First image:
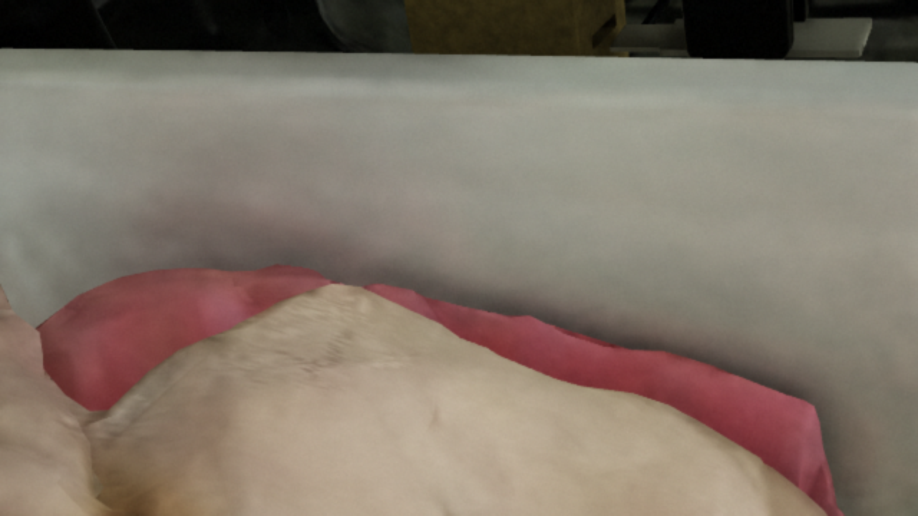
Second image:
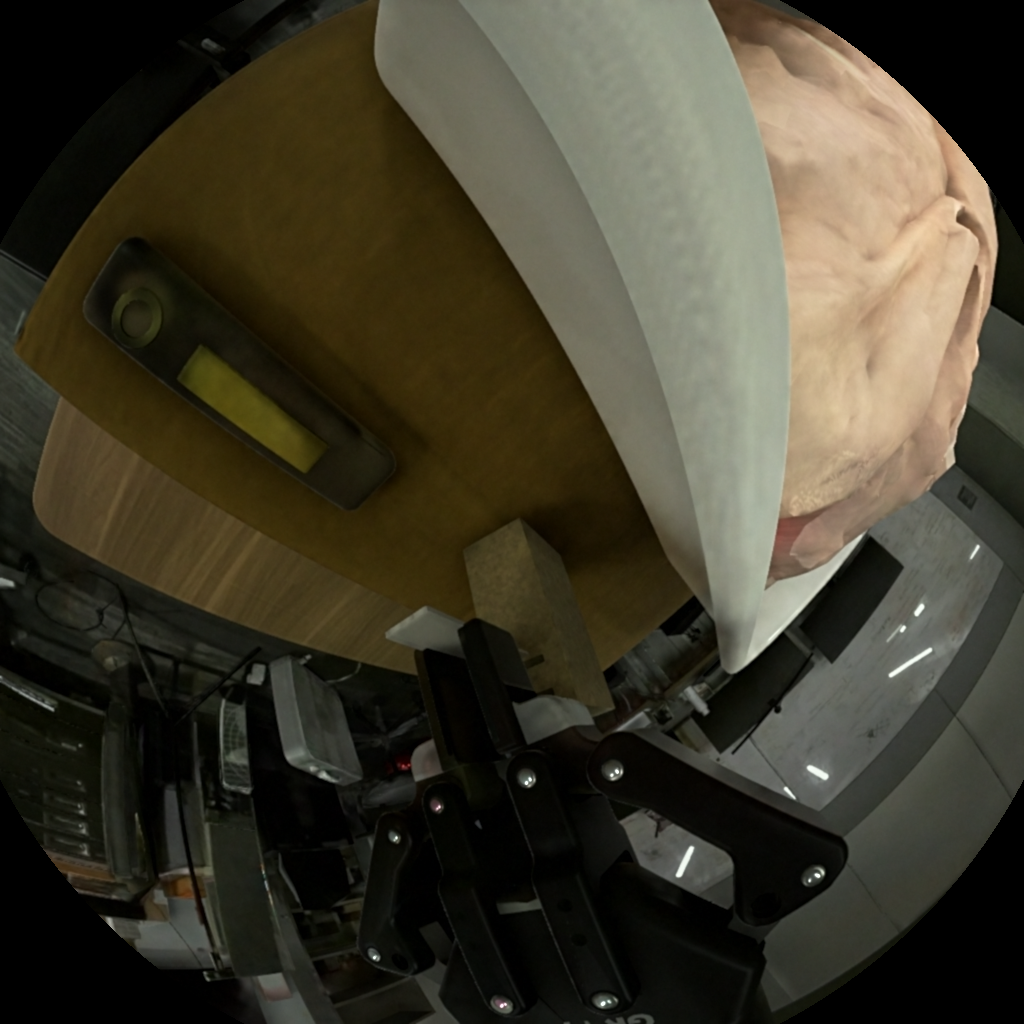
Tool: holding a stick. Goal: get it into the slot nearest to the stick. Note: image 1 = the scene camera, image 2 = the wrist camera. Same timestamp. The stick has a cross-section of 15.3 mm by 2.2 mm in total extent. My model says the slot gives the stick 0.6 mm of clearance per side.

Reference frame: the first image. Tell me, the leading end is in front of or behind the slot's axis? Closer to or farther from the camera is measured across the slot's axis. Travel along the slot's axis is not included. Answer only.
Behind
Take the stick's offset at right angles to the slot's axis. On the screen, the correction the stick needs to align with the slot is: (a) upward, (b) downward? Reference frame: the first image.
(a) upward
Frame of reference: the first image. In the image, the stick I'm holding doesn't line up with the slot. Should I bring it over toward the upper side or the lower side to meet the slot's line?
upper
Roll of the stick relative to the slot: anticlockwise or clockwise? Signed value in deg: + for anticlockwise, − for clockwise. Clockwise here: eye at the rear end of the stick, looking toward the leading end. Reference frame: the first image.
6.6
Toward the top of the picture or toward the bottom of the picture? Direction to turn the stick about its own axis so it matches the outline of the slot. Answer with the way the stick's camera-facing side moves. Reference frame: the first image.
Up
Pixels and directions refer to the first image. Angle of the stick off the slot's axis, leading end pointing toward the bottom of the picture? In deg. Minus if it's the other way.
0.1
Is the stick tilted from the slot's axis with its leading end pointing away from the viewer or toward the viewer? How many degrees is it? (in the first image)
Toward, 0.1 deg
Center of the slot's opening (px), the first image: [604, 31]
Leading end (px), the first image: [617, 37]
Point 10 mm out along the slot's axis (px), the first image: [645, 31]
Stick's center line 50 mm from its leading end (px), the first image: [838, 38]
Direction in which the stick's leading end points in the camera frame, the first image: [-0.89, -0.08, 0.45]
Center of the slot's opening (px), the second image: [524, 665]
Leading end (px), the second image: [515, 660]
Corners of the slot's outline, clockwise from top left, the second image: [504, 669], [542, 653], [545, 661], [506, 677]
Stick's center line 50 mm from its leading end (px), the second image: [420, 627]
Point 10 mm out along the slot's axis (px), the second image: [510, 661]
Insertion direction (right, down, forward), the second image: [0.50, 0.46, 0.73]
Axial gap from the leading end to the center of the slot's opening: 2 mm
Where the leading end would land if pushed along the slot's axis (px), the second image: [518, 662]
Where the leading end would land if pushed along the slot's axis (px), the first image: [607, 37]
